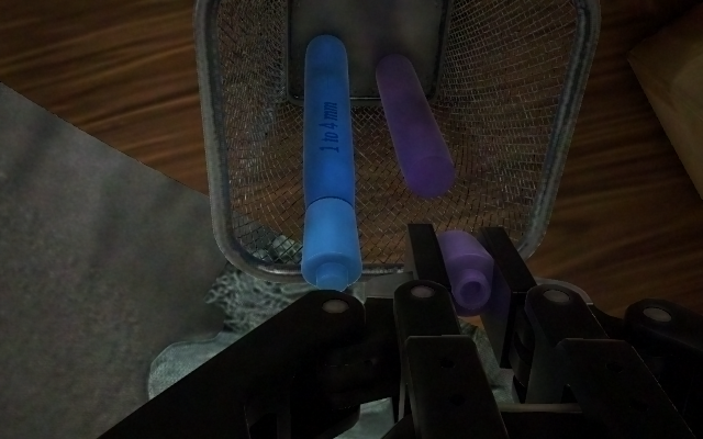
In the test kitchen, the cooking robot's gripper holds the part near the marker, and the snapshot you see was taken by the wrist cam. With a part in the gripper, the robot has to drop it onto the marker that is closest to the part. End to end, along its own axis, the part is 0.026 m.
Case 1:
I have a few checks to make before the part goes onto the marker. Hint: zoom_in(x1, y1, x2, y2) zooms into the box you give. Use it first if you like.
zoom_in(270, 80, 590, 400)
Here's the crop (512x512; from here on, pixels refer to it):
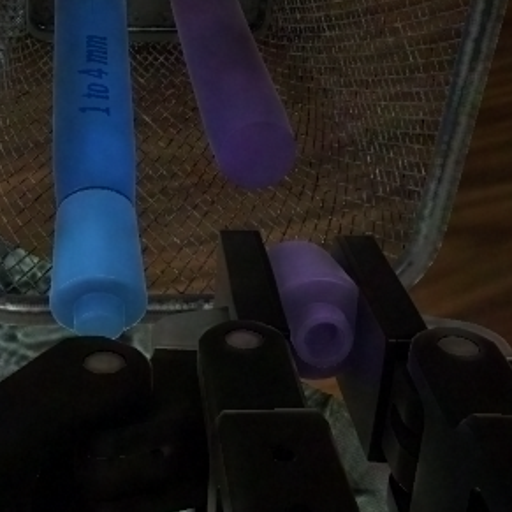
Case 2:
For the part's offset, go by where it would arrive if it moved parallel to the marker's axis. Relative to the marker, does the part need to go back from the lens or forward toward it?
Forward toward the lens, 9 mm.
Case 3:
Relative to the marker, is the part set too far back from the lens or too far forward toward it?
Too far back from the lens, 9 mm.
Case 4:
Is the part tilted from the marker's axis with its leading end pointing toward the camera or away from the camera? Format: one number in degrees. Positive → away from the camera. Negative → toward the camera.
17.0
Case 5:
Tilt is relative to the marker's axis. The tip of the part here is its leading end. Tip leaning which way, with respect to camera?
Away from the camera.
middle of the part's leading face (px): (293, 281)
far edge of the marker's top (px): (267, 187)
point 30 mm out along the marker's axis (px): (285, 245)
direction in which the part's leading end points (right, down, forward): [-0.01, -0.30, 0.95]
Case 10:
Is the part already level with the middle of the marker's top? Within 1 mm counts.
no
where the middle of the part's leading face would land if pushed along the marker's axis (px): (266, 193)
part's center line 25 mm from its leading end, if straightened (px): (323, 380)
